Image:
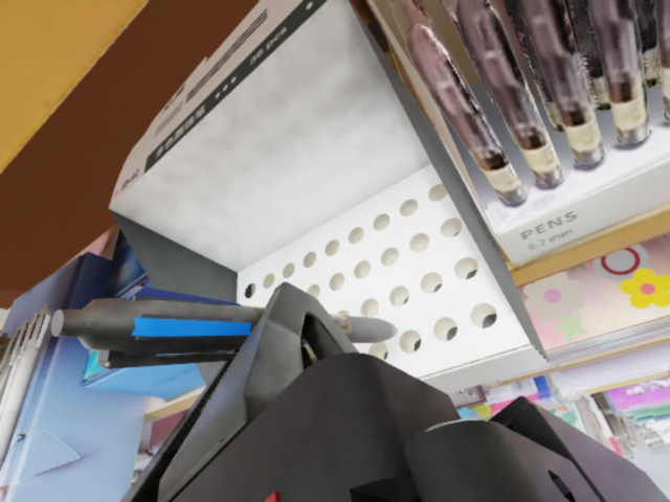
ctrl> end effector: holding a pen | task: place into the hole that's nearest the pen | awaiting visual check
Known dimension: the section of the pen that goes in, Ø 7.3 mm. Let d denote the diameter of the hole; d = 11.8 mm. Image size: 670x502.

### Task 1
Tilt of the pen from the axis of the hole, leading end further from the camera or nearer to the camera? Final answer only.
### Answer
further

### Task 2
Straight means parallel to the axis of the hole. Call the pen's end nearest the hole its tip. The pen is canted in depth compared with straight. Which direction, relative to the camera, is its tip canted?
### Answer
Away from the camera

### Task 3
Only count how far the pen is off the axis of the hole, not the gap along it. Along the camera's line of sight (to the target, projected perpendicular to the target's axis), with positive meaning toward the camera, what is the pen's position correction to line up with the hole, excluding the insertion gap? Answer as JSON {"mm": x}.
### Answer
{"mm": 2.7}

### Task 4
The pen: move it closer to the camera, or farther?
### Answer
Closer

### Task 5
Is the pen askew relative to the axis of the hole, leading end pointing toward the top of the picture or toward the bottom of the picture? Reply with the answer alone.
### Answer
up
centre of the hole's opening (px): (410, 341)
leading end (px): (395, 330)
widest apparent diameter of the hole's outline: 24 px
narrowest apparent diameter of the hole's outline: 21 px
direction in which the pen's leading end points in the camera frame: [0.55, 0.18, 0.82]
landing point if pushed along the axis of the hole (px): (406, 336)
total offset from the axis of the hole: 2.9 mm
